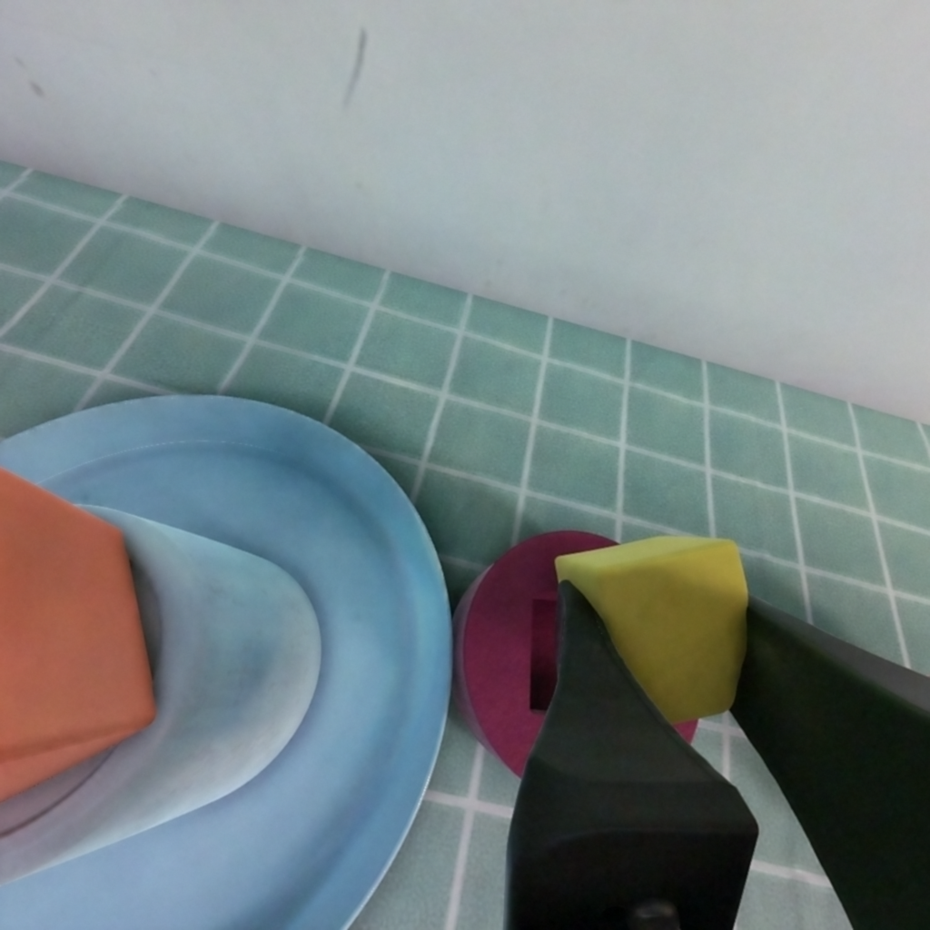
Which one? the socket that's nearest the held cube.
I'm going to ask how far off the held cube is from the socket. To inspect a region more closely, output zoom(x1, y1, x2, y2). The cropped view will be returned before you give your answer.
zoom(400, 460, 800, 860)
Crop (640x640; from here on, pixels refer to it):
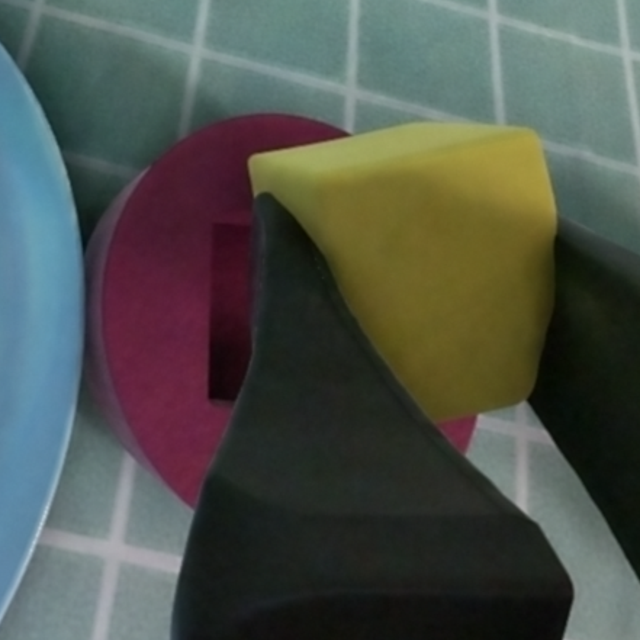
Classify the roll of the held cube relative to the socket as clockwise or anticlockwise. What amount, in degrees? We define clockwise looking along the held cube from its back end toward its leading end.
Anticlockwise, 16°
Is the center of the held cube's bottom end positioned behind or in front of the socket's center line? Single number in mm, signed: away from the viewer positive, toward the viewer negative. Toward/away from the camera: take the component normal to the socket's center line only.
5.3
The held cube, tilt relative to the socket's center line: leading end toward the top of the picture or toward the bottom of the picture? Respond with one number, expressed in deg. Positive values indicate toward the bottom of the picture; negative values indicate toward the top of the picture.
-15
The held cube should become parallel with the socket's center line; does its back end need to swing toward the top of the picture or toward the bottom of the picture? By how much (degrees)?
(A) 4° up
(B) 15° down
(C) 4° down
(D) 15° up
D
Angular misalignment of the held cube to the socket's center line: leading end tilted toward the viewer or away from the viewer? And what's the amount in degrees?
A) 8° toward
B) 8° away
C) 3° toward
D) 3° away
B
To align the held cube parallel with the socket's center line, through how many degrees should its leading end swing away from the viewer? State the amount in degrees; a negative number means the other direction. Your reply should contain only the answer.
-8
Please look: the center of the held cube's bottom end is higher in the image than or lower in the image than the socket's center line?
Higher
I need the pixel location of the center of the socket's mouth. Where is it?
[299, 308]
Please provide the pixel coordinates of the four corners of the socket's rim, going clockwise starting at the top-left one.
[211, 202], [378, 223], [395, 423], [207, 407]
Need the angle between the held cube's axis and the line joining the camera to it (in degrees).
25°
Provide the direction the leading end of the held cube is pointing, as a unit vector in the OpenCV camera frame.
[-0.07, 0.15, 0.99]
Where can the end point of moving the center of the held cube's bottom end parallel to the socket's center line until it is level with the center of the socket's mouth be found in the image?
[309, 241]
